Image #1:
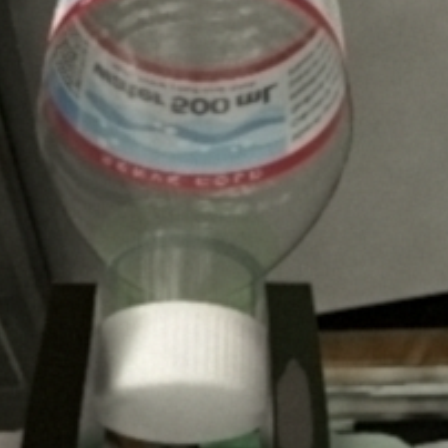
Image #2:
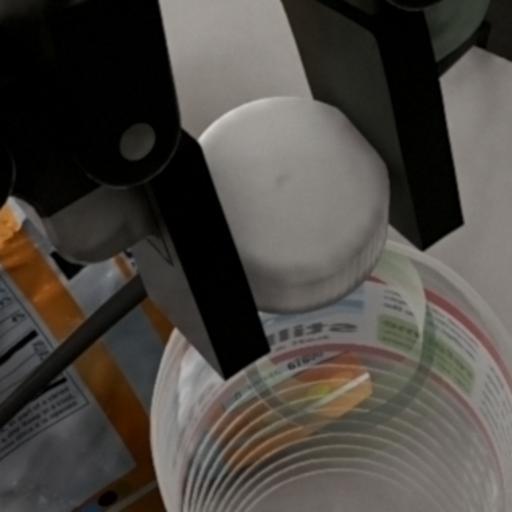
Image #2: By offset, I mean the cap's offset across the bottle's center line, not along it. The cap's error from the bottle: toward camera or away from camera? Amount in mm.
Away from camera, 9.8 mm.
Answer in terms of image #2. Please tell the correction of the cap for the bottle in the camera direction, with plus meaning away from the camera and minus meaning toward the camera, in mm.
-9.8 mm
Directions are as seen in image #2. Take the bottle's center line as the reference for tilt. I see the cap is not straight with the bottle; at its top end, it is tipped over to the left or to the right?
It is tipped to the right.
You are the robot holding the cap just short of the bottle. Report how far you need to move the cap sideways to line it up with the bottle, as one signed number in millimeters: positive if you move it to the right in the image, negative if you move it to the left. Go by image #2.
+5.8 mm
